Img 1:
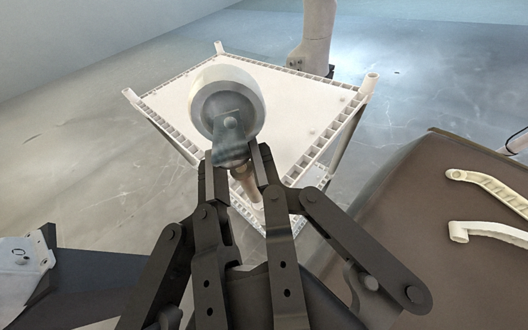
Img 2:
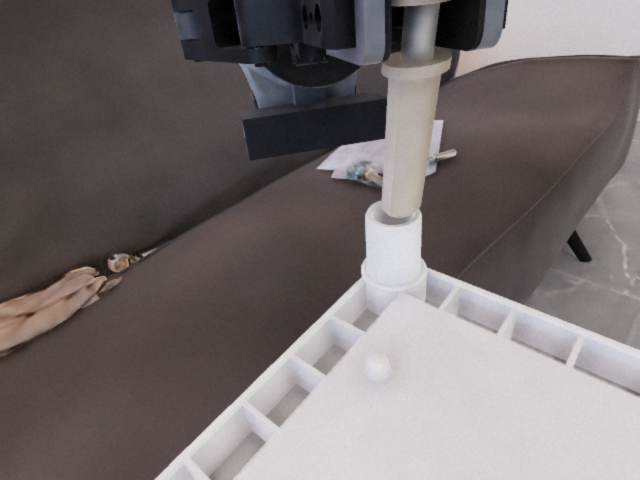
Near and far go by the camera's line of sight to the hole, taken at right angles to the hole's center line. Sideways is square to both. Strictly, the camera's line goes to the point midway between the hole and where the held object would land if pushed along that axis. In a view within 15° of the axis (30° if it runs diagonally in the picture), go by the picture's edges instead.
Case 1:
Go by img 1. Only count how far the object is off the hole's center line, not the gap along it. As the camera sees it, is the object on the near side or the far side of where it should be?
the far side
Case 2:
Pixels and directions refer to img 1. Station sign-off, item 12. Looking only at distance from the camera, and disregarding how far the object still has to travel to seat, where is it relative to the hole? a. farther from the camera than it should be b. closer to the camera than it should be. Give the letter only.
a
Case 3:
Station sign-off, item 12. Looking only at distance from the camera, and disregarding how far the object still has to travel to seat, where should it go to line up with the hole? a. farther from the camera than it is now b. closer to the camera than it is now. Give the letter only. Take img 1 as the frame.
b
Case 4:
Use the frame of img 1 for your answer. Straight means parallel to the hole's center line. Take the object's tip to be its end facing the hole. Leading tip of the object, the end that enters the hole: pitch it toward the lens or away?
Away
